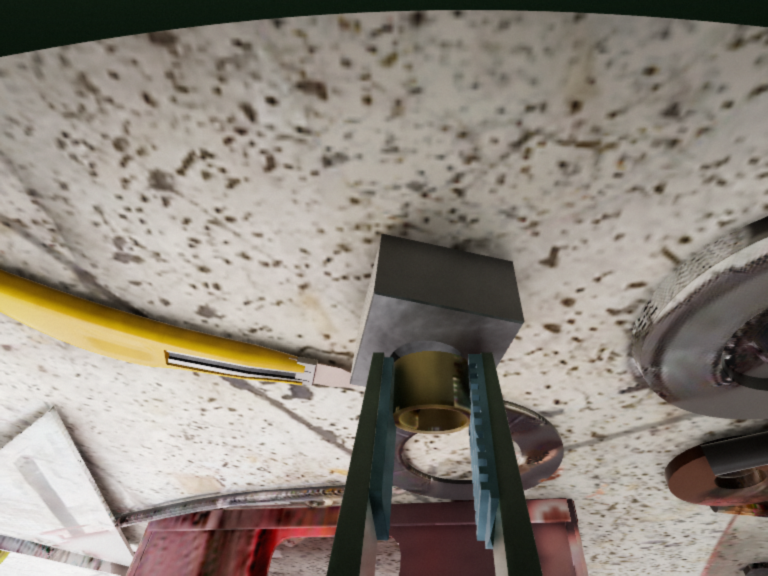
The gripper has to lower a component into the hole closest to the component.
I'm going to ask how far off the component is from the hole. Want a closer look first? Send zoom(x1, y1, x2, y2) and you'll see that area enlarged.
zoom(330, 230, 560, 460)
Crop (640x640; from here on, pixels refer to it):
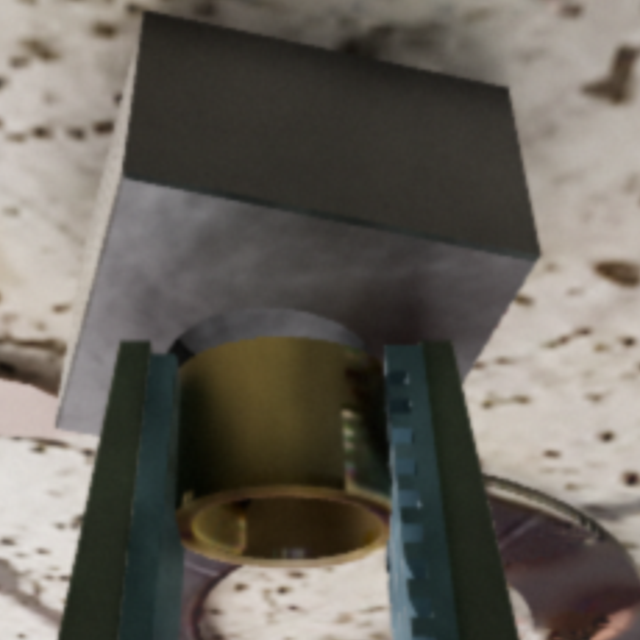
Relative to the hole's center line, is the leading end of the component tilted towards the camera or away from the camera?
Towards
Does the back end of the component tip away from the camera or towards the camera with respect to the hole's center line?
Away
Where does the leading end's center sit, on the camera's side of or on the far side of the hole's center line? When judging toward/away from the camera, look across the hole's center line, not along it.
Camera's side
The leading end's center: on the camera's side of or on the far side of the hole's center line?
Camera's side
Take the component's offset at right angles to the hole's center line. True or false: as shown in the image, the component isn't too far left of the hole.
True
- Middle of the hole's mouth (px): (271, 377)
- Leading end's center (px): (284, 388)
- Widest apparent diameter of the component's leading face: 223 px
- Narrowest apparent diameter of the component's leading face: 97 px
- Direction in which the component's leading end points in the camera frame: [0.05, -0.81, 0.58]
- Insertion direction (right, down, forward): [0.08, -0.67, 0.73]
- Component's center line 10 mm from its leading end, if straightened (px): (283, 459)
